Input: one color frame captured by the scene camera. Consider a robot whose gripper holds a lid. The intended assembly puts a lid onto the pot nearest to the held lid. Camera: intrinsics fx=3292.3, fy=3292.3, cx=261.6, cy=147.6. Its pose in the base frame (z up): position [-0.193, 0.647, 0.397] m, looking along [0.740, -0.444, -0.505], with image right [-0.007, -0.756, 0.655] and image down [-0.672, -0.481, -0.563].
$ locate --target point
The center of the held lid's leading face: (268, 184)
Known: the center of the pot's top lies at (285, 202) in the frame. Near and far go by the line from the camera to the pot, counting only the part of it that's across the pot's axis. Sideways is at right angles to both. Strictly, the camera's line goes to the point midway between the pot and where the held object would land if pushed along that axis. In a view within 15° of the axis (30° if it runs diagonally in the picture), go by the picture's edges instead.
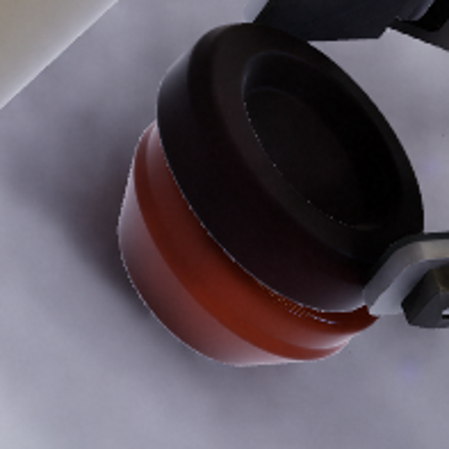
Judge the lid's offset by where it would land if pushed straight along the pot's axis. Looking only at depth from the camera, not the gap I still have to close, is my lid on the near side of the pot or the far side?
It's on the near side.
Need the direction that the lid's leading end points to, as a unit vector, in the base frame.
[0.00, 0.02, -1.00]
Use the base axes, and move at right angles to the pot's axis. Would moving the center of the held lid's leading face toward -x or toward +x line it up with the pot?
+x
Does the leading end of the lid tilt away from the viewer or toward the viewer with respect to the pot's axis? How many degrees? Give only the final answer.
0 deg
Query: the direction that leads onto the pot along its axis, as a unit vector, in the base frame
[0.00, 0.00, -1.00]
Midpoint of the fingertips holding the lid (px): (293, 143)
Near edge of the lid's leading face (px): (207, 236)
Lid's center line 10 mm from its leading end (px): (300, 159)
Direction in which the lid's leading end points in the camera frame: [-0.67, 0.55, 0.50]
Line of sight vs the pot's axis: 59 deg
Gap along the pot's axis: 5.9 mm
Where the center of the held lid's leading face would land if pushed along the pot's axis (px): (250, 200)
